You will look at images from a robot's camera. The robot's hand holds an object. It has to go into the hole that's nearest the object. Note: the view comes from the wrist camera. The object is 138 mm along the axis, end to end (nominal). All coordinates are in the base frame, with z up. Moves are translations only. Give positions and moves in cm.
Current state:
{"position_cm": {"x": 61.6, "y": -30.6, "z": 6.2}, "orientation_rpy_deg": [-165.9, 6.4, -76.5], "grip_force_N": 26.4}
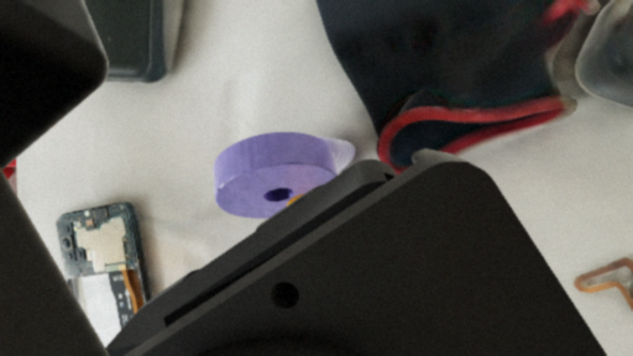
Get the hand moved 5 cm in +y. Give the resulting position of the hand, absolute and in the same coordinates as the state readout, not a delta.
{"x": 61.6, "y": -25.6, "z": 6.2}
